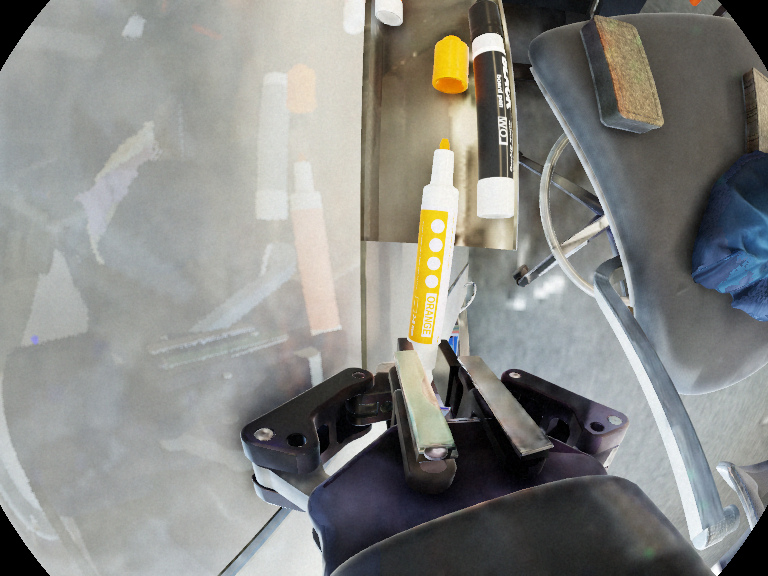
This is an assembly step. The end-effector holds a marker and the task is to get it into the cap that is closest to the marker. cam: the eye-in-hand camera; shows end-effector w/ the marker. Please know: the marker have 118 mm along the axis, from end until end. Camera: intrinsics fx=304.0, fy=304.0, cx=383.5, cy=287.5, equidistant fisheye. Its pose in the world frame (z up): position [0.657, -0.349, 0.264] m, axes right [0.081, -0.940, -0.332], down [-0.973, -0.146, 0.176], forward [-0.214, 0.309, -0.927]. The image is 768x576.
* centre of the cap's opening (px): [450, 85]
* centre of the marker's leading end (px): [445, 138]
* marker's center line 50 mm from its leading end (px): [436, 241]
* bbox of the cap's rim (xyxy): [436, 78, 463, 91]
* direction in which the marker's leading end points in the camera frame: [0.08, -0.97, -0.23]
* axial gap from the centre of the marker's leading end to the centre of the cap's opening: 30.7 mm
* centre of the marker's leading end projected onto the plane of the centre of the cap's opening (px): [448, 85]
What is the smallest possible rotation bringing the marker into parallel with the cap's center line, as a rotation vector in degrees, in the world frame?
[0, 4, 0]
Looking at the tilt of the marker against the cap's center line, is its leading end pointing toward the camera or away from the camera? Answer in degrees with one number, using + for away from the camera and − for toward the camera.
-4
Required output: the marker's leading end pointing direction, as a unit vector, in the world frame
[1.00, -0.01, 0.01]
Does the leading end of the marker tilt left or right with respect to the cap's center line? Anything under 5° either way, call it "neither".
neither
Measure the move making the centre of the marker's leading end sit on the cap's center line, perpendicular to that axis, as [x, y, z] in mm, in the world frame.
[0.0, -0.7, -0.2]
